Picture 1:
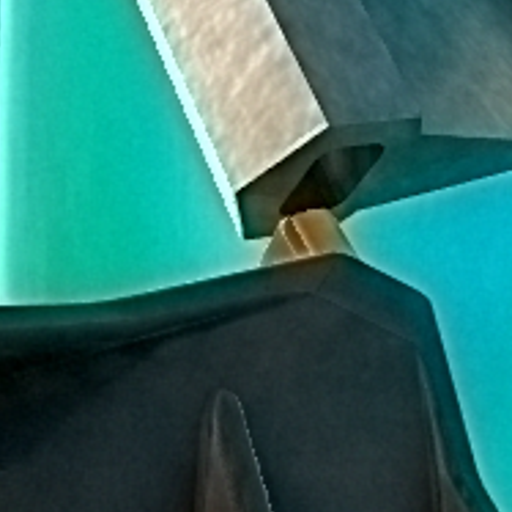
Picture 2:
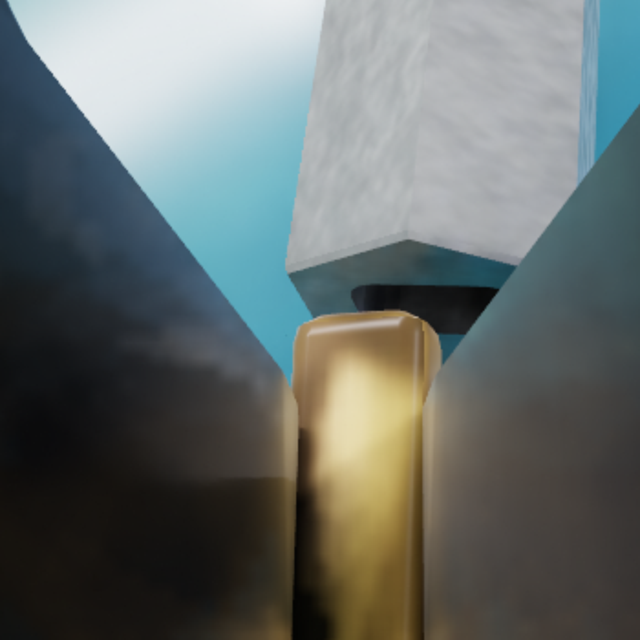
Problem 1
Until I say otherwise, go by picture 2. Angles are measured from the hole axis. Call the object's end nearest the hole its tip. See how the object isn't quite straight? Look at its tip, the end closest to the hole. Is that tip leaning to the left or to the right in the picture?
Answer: Left

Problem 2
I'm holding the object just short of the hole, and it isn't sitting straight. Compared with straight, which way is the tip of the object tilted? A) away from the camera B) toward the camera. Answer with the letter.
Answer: B

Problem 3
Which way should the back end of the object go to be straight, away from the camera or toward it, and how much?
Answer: Toward the camera, 3.2 degrees.

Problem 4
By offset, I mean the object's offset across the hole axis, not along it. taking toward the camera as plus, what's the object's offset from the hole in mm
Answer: +3.9 mm

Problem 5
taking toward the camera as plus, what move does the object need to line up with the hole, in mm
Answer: -3.9 mm

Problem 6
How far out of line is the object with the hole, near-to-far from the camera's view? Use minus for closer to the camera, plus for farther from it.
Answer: -3.9 mm

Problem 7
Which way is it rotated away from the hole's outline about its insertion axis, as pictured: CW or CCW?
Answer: CCW

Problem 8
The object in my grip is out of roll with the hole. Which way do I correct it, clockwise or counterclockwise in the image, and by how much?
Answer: Clockwise, by 5.4°.

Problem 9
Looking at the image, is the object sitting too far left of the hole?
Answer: Yes

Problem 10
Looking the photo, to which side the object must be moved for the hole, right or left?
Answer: Right
